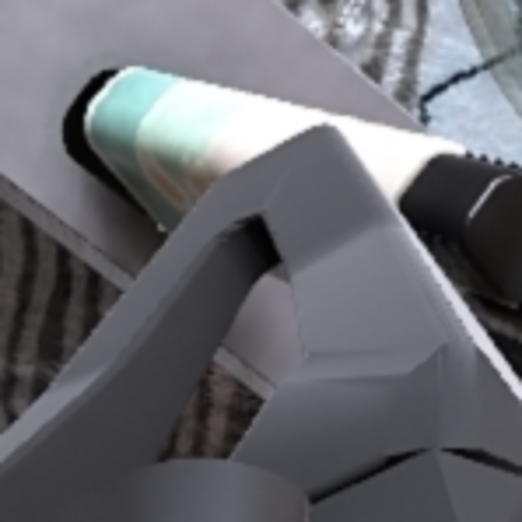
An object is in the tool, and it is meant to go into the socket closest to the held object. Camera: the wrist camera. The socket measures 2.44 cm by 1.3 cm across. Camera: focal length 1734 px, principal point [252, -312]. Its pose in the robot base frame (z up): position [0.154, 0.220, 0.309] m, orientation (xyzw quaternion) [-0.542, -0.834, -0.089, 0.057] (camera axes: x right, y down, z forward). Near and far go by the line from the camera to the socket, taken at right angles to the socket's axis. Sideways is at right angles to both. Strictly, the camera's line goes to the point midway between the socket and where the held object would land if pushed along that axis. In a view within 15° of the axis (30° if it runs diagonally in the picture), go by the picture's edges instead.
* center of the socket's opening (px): [149, 152]
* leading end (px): [157, 152]
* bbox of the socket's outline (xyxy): [62, 69, 232, 234]
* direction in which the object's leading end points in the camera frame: [-0.49, 0.09, 0.87]
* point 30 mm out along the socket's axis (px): [245, 186]
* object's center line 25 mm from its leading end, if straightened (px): [237, 180]
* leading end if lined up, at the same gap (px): [154, 154]
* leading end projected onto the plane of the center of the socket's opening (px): [152, 150]
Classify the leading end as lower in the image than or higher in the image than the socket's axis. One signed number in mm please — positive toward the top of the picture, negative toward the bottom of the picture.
0.3
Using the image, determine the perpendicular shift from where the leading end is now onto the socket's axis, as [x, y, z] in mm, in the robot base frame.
[0.3, -0.4, 0.1]
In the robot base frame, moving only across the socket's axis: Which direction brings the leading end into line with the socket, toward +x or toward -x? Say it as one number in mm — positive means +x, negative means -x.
0.3
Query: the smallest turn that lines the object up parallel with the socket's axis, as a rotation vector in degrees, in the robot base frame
[5, 1, 1]
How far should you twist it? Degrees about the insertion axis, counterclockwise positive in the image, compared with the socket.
+9
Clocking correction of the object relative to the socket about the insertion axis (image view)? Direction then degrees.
CCW 9 deg
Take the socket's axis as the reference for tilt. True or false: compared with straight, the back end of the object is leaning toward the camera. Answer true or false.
false
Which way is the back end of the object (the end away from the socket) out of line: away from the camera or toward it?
Away from the camera
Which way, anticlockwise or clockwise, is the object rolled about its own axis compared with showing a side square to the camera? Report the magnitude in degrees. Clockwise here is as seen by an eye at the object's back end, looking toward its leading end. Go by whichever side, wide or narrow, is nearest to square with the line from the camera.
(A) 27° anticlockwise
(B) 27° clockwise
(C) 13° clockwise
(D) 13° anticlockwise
B
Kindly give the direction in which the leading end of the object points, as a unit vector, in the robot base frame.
[0.28, -0.22, -0.93]
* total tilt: 5°
